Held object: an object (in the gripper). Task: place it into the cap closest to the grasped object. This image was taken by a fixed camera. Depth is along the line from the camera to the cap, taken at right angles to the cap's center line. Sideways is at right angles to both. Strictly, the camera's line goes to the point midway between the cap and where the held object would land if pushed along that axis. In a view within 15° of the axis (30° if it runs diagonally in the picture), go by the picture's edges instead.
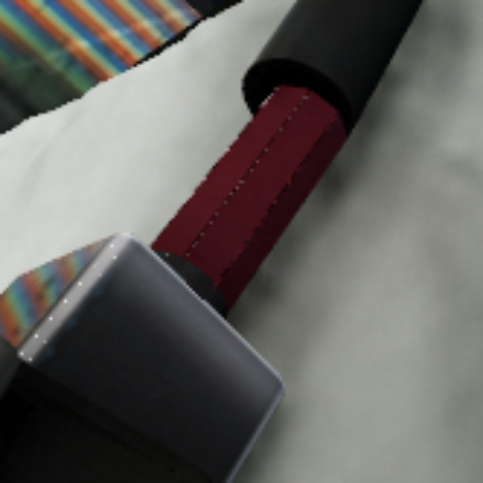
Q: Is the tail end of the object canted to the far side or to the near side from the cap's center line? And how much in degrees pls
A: 4° to the far side
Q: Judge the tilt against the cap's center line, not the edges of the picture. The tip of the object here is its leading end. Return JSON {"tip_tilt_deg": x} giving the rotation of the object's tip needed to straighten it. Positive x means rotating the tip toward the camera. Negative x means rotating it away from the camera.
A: {"tip_tilt_deg": -4}
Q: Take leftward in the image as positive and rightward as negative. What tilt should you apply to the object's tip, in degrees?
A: 5°
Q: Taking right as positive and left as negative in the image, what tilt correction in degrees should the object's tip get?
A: -5°
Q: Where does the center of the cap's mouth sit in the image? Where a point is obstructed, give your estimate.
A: x=297, y=105
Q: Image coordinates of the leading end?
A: x=306, y=119
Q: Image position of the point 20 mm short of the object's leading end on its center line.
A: x=221, y=233
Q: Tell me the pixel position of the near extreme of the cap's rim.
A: x=315, y=75
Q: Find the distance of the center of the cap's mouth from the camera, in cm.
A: 16.5 cm
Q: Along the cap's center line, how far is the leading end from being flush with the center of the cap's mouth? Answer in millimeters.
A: 1.5 mm
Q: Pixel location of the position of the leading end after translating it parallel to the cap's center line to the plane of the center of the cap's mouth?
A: x=311, y=111
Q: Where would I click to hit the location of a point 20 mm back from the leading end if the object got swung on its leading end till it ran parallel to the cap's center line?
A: x=236, y=235
